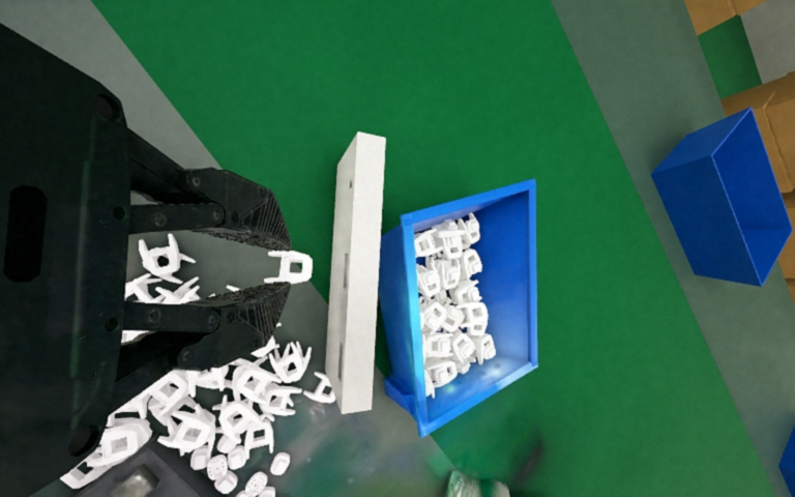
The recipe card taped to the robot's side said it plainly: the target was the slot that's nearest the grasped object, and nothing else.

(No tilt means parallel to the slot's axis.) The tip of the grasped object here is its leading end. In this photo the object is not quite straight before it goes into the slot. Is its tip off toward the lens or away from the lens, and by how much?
Toward the lens, 13.2°

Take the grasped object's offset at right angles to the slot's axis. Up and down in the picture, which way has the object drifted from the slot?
Up

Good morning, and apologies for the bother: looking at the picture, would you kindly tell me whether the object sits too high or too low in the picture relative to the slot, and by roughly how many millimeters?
Too high, by 2 mm

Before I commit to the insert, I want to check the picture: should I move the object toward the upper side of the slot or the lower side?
Move it toward the lower side in the picture.
